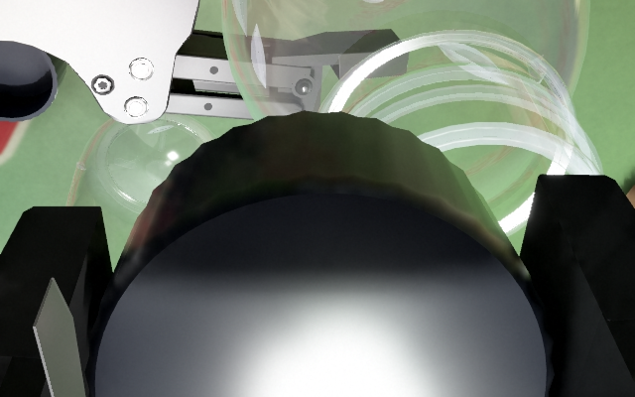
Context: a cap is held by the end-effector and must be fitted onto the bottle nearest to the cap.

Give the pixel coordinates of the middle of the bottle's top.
x=471, y=252

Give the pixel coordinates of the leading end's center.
x=315, y=293

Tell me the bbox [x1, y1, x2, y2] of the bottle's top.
[328, 129, 616, 350]

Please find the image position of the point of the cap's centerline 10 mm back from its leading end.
x=319, y=347

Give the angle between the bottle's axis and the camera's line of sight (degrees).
43

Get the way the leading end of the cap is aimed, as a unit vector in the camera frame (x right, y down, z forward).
[-0.04, -0.39, 0.92]

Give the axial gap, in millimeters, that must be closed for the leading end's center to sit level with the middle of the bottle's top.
8 mm

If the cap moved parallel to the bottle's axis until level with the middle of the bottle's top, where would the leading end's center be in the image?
x=312, y=246

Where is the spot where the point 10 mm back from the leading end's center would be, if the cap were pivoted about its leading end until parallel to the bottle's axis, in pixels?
x=320, y=366

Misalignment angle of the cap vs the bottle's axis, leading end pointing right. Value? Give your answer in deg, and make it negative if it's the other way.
-2

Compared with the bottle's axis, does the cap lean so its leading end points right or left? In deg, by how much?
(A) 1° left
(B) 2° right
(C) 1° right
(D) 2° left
D

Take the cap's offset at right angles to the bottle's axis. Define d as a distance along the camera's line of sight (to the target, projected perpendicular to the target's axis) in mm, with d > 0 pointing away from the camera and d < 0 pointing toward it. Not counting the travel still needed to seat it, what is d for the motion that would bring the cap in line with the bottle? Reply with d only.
5

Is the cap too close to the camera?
Yes.

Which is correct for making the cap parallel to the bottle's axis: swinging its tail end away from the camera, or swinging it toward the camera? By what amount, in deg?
13° away
